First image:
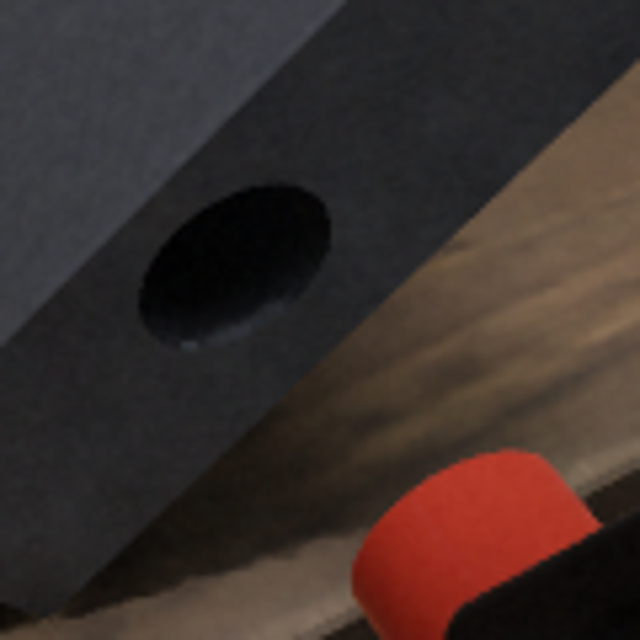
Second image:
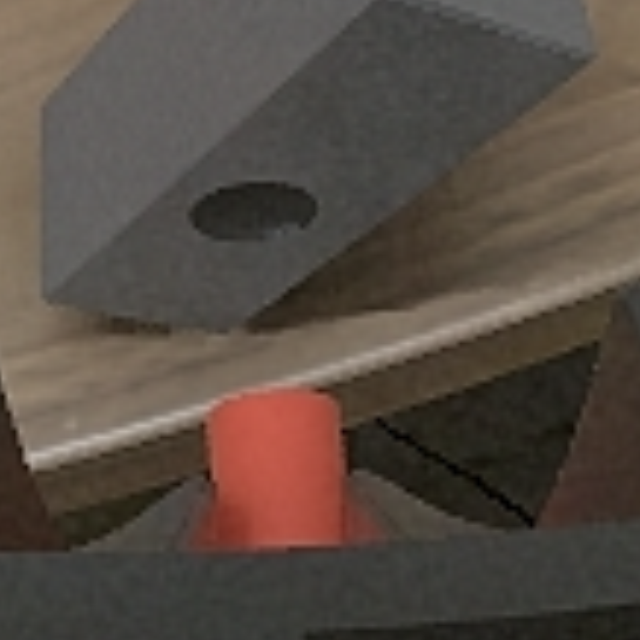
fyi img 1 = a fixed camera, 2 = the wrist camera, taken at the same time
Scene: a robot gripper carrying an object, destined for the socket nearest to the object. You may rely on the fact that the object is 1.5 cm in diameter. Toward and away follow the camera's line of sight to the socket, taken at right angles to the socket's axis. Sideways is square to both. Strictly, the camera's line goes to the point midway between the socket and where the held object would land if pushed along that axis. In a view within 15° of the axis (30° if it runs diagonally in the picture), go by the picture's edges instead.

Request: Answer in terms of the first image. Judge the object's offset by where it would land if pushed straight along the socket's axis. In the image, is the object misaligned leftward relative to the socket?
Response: No
